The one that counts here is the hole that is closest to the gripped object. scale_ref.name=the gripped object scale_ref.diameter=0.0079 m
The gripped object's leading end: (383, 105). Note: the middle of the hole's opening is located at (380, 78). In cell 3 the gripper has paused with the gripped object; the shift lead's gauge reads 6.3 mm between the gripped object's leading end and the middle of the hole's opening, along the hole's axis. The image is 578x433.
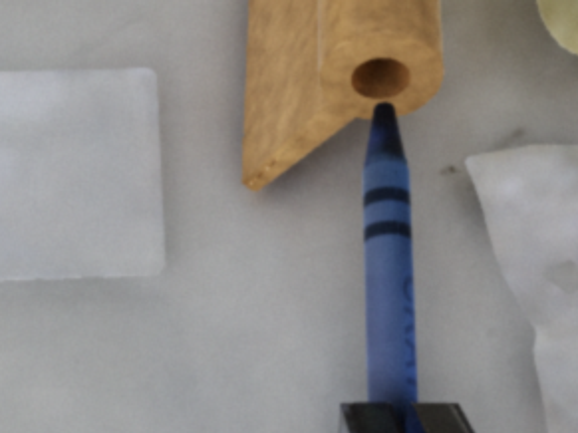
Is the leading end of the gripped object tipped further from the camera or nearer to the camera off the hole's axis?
nearer
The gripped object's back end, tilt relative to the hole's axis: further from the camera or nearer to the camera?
further
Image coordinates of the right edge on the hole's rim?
(410, 76)
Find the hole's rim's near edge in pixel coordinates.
(380, 57)
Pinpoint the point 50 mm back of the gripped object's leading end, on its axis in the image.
(392, 387)
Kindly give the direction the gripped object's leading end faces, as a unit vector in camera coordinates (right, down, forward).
[0.02, -0.96, 0.29]
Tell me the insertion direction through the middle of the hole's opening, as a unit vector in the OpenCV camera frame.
[0.05, -0.89, 0.46]
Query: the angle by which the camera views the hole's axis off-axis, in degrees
48°
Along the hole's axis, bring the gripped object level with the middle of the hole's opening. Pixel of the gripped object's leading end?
(383, 77)
